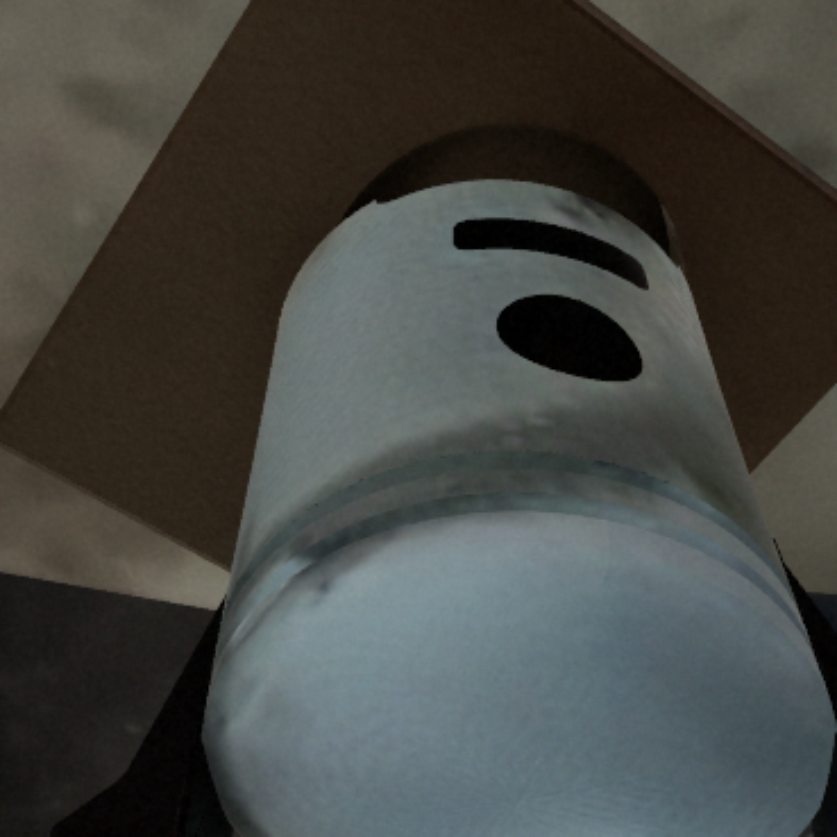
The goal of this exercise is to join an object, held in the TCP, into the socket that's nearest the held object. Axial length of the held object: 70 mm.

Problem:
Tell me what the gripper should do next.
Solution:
Tilt the object's back end 10.2 degrees toward the camera, pivoting on its leading end. Shift the object 3.3 mm right and 4.3 mm away from the camera. Then push it straight in.
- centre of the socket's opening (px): (498, 311)
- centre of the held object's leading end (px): (482, 357)
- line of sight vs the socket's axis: 23.2 degrees
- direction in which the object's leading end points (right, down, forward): [0.00, -0.62, 0.79]
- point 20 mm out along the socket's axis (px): (508, 367)

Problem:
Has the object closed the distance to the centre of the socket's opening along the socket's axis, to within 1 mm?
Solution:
no
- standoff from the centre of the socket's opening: 24.7 mm
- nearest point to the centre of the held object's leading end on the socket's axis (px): (510, 381)
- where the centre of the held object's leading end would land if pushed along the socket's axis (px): (473, 289)
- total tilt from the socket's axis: 10.4 degrees
